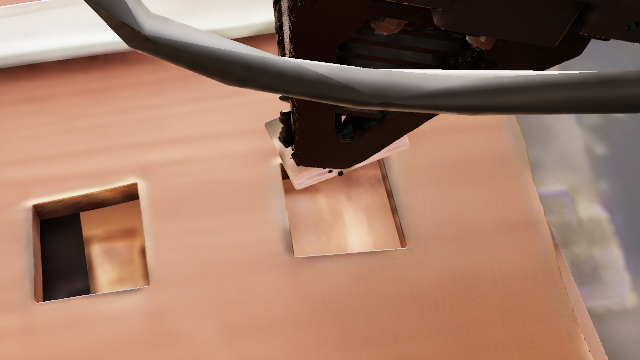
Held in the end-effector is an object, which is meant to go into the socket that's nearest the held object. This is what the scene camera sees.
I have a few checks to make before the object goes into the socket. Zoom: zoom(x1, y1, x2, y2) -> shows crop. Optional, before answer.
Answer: zoom(190, 90, 460, 360)
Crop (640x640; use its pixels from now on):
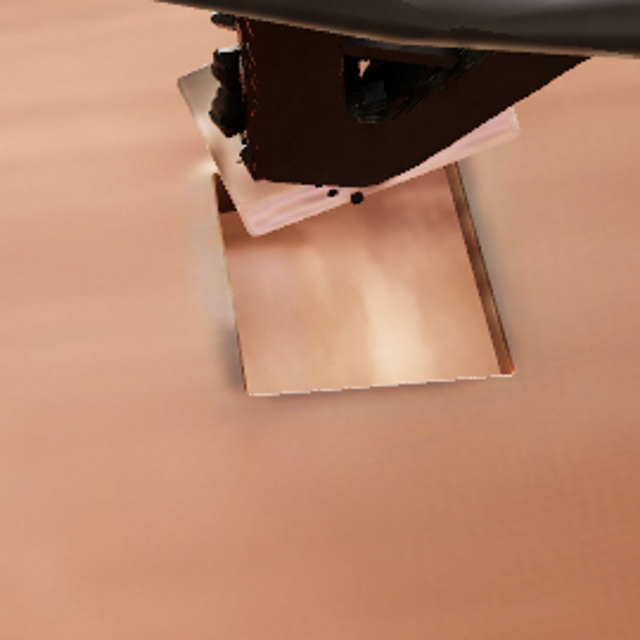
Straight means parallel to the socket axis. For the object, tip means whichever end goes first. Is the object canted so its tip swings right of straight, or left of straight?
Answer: Right
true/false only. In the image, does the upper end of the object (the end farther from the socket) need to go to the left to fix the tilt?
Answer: false
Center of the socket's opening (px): (352, 265)
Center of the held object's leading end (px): (354, 123)
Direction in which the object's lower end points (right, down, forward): [0.24, 0.57, 0.78]
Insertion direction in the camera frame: [0.03, 0.57, 0.82]
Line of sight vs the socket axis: 34 deg
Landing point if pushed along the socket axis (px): (358, 266)
